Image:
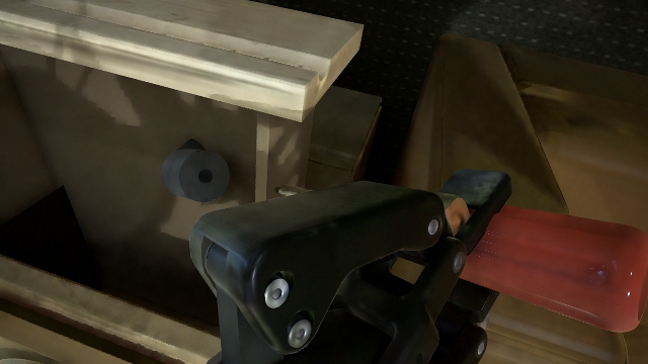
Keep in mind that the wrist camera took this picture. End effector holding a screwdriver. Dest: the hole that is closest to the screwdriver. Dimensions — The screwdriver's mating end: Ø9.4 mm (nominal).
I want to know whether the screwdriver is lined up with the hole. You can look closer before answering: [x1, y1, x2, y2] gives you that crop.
[160, 140, 290, 270]
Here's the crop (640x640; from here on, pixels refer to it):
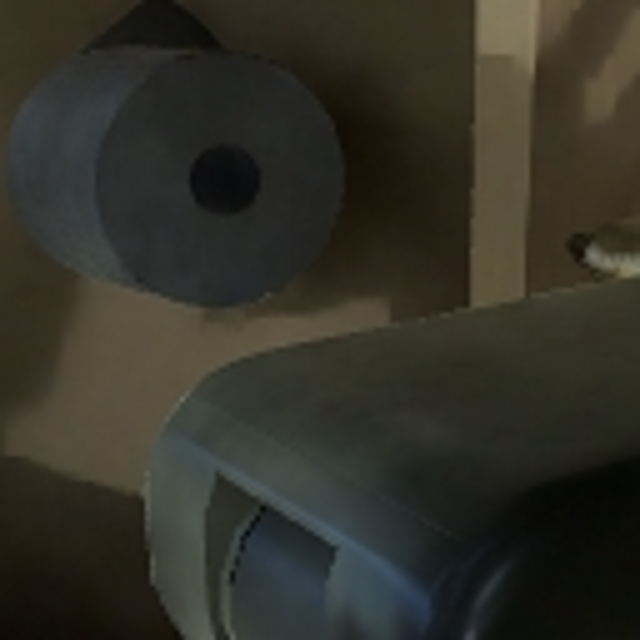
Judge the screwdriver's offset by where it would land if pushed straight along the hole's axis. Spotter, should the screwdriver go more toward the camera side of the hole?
Yes
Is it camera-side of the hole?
No.
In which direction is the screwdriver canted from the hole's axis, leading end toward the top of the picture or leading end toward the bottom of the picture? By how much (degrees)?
3 degrees up
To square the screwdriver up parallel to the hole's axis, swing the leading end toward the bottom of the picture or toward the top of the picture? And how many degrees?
3 degrees down
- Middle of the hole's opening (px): (225, 180)
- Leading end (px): (569, 242)
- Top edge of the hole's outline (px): (231, 144)
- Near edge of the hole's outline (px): (189, 174)
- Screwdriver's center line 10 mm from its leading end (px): (611, 253)
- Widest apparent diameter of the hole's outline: 73 px
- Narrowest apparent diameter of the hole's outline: 70 px
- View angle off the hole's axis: 24 degrees
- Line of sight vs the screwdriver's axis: 35 degrees
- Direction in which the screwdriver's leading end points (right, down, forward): [-0.66, -0.13, 0.74]
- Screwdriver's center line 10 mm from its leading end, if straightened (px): (613, 249)
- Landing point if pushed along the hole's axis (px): (255, 189)
